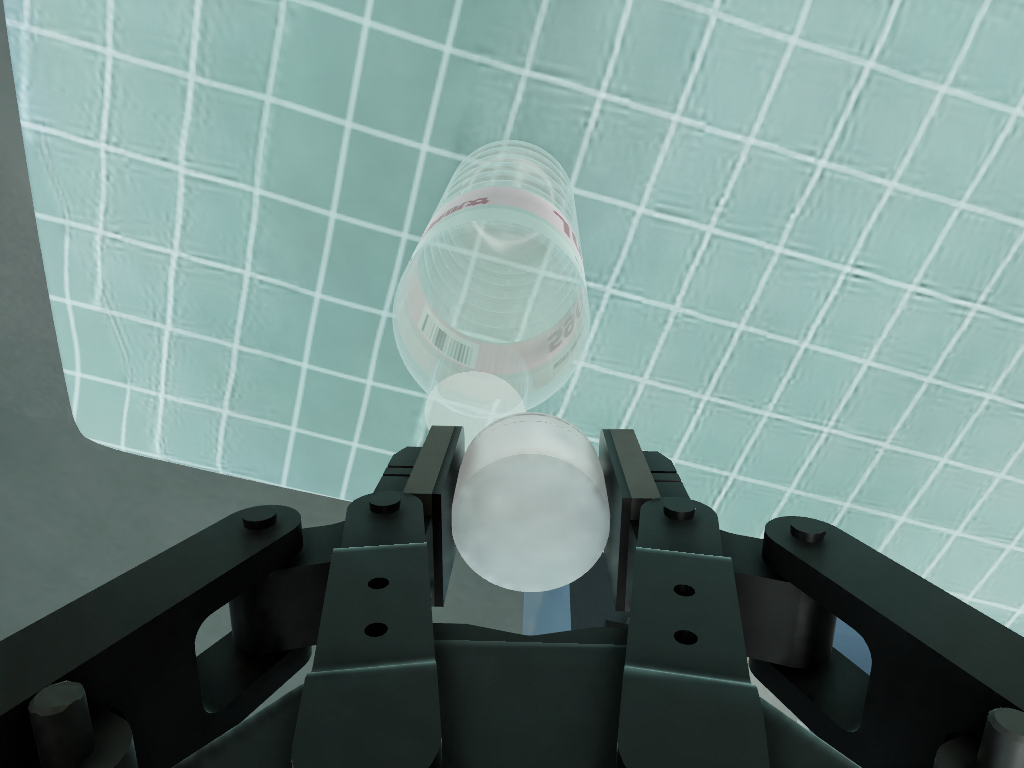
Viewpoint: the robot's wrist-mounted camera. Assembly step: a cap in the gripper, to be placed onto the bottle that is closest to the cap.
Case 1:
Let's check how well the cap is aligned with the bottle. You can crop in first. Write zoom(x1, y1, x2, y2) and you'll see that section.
zoom(320, 250, 690, 620)
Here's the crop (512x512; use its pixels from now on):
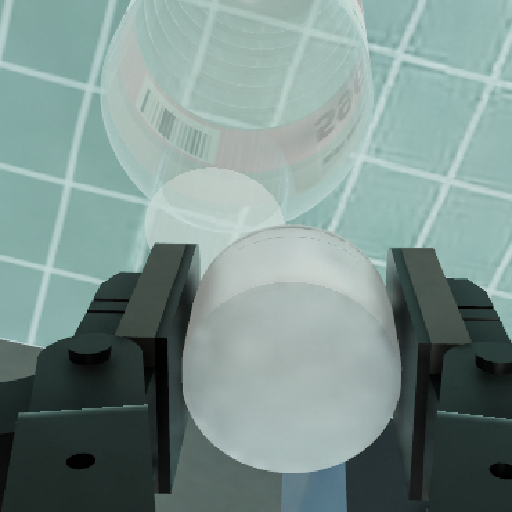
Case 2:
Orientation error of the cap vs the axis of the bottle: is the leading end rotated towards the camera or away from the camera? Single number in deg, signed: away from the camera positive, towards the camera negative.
10
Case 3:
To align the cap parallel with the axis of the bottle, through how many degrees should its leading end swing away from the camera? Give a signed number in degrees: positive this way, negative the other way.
-10
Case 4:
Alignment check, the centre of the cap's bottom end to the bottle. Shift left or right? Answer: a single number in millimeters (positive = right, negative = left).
-14.4
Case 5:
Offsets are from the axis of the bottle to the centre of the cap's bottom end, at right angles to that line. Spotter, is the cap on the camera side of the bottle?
Yes
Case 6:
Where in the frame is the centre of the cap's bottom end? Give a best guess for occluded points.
[291, 314]
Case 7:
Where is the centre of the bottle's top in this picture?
[214, 230]
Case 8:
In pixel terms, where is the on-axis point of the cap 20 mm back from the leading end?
[290, 378]
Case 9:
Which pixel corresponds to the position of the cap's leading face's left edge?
[194, 305]
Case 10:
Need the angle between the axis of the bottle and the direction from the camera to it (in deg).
31 degrees
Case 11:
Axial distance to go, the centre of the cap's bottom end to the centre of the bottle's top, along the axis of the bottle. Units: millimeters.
29.1 mm
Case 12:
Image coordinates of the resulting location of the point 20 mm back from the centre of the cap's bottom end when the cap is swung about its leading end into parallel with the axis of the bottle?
[289, 399]
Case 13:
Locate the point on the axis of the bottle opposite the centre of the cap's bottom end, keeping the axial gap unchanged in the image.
[199, 324]
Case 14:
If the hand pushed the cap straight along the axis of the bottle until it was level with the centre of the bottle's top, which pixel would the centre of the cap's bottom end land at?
[294, 221]
